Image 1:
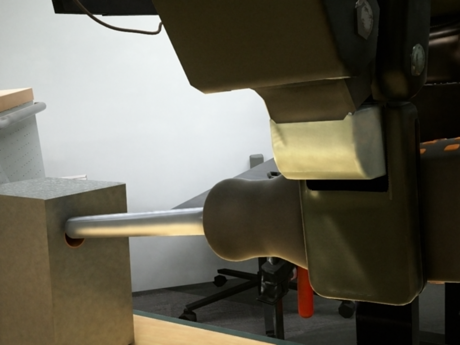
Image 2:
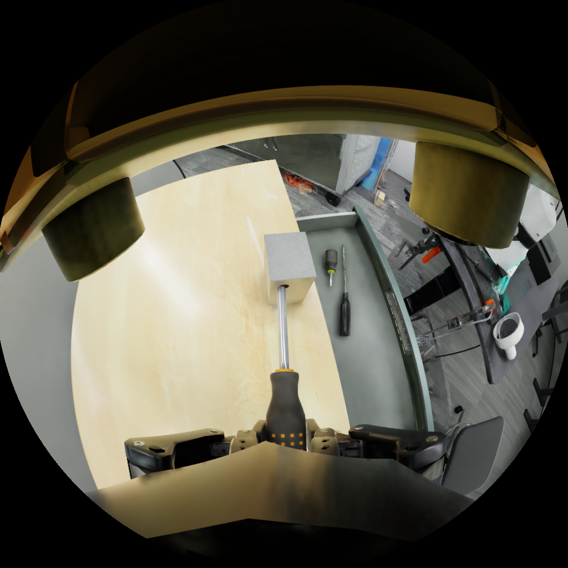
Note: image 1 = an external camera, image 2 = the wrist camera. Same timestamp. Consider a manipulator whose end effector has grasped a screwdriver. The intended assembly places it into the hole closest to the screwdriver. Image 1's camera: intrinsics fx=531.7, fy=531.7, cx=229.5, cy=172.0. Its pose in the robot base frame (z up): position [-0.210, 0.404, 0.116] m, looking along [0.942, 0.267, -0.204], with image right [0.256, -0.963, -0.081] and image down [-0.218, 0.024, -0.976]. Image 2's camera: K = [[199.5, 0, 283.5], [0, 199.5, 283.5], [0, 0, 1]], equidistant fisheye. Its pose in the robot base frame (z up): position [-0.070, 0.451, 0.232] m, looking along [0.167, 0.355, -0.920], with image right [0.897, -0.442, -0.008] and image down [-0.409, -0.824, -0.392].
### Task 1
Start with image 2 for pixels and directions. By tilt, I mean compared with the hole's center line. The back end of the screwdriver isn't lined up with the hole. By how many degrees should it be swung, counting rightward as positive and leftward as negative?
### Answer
+6°
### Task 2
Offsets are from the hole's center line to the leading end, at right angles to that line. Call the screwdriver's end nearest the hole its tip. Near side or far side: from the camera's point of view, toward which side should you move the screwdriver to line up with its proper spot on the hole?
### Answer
Far side
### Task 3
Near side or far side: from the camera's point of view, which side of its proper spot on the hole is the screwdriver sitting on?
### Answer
Near side
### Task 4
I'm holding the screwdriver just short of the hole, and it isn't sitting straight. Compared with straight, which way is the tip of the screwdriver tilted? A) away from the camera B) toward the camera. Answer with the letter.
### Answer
A
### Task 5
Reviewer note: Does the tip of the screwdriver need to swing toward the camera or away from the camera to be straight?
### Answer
The tip needs to swing 10° toward the camera.
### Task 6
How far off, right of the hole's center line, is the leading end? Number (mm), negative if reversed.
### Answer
-2.5
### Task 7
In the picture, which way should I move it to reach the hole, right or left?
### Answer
right
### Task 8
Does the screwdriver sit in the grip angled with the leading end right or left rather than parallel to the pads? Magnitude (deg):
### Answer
0°
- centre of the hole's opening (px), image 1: (75, 233)
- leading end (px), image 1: (73, 227)
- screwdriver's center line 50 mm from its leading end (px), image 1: (162, 222)
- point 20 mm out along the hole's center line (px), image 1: (113, 239)
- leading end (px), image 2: (281, 288)
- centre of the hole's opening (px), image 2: (283, 286)
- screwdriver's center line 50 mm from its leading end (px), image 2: (282, 340)
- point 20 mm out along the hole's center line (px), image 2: (287, 306)
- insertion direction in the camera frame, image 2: [-0.15, -0.91, 0.39]
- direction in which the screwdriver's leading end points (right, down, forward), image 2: [-0.03, -0.84, 0.54]
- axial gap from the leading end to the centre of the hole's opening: 2.4 mm
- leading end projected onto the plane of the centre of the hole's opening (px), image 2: (280, 285)
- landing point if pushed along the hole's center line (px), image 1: (68, 227)
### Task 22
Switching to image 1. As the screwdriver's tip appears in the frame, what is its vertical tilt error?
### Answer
Tip tilted down
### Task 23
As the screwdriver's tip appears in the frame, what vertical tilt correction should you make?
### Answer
Tip tilted up
